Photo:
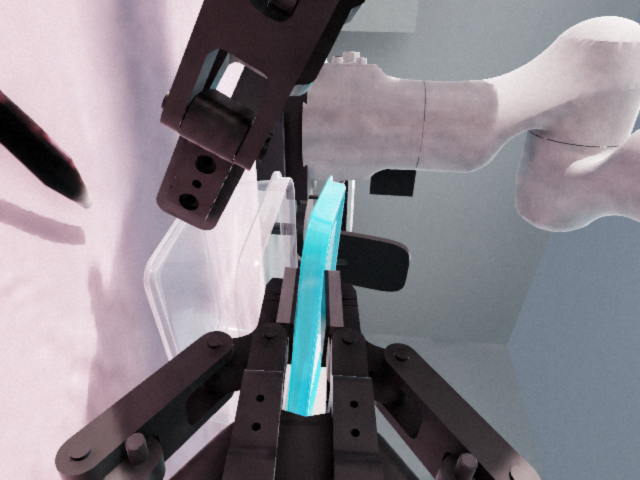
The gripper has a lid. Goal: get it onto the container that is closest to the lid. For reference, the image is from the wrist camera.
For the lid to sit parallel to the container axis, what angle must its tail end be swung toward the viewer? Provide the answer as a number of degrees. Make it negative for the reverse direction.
1
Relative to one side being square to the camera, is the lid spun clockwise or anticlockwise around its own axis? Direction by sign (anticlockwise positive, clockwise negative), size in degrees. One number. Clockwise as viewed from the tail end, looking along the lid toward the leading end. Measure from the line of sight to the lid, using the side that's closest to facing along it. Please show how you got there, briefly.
Across its leading end, its midline runs from [298, 405] to [321, 192]
Square to the camera, that would run from [288, 437] to [327, 193]
So it's rolled about 31° anticlockwise
Answer: 31
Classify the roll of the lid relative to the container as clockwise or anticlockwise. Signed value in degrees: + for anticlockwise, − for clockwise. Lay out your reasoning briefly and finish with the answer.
Across its leading end, its midline runs from [298, 405] to [321, 192]
Matched to the container, that would run from [303, 382] to [315, 208]
So it's rolled about 16° clockwise
Answer: -16
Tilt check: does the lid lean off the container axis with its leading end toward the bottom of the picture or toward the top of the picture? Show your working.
Leading end at [308, 309]
10 mm back along its center line: [325, 312]
If it were straight, that would be at [325, 311]
The difference has a component of 1.3 px toward the bottom of the picture
At about 1.71 px/mm, that's 1.3 / 1.71 = 0.8 mm
Its tail end leans asin(0.8 / 10) = 5° that way, so its leading end points toward the top of the picture
Answer: up
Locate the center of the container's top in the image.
[283, 308]
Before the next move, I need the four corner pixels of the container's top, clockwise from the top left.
[293, 164], [299, 323], [274, 452], [252, 281]
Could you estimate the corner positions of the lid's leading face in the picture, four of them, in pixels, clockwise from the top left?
[332, 170], [311, 355], [280, 477], [304, 226]
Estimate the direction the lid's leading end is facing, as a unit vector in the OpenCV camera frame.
[-0.99, -0.14, 0.09]
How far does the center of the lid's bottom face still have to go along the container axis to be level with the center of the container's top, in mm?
13.5 mm
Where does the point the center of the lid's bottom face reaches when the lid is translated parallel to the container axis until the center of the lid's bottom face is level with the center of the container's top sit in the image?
[286, 308]
